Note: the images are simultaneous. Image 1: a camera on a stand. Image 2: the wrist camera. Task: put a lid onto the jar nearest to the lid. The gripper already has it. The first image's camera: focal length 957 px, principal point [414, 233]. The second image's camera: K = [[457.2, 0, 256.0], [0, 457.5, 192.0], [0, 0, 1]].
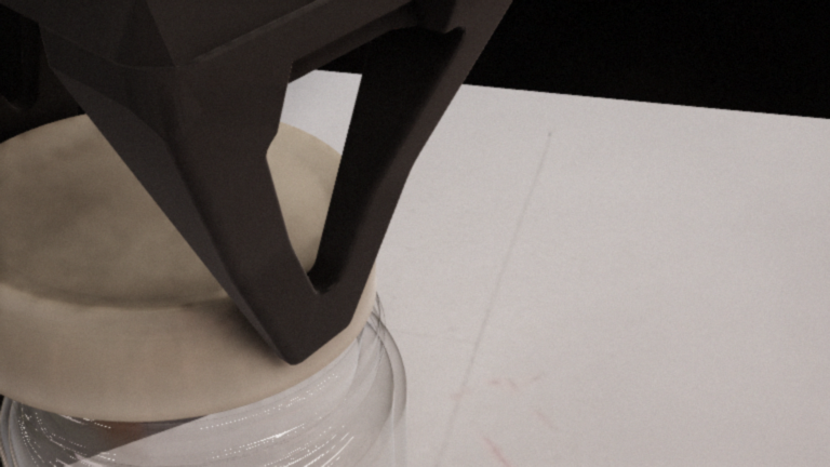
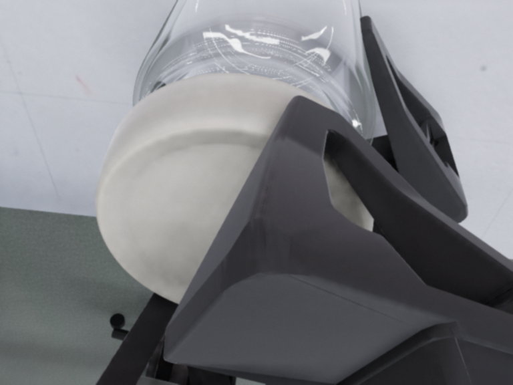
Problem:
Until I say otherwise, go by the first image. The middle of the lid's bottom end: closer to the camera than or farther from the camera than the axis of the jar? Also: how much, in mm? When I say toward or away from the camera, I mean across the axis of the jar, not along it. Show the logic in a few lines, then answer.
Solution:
The first image: leading end at [167, 276], jar at [198, 307]
The second image: leading end at [238, 194], jar at [245, 167]
Let g be the gap along the axis, d the offset away from the first image's camera, and s the offset to the right in the first image
s ≈ -5.0 mm
In the first image it looks 7.1 mm out along the axis: 0.83 g + 0.56 d + 0.01 s = 7.1
In the second image it looks -0.8 mm across the axis (right is positive): -0.81 d - 0.58 s = -0.8
Solving: g = 5.5 mm, d = 4.6 mm
So: farther, 4.6 mm
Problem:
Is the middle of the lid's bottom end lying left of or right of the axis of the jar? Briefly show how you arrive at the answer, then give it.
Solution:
Leading end at [167, 276], jar at [198, 307]
Gap along the axis ≈ 5.6 mm
Pushed straight on, it lands at [171, 299]
Its miss has a component of 25.4 px left
Scale that way ≈ 5.08 px/mm
Offset = 25.4 / 5.08 = 5.0 mm
So: left
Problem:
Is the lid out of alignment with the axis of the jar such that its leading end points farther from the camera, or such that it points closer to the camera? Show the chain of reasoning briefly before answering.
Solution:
If it were straight, the lid would be seen about 58° from end-on
It's seen about 55° from end-on
Its tail end leans 58 - 55 = 3° closer to the camera, so its leading end points farther from the camera
So: farther
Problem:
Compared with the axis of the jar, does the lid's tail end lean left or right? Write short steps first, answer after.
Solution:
Leading end at [167, 276]
10 mm back along its center line: [164, 234]
If it were straight, that would be at [161, 233]
The difference has a component of 3.5 px right
At about 5.28 px/mm, that's 3.5 / 5.28 = 0.7 mm
Its tail end leans asin(0.7 / 10) = 4° that way, so its leading end points left
So: right
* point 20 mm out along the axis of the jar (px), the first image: [186, 221]
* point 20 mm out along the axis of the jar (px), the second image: [237, 214]
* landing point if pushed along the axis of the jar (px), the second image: [240, 182]
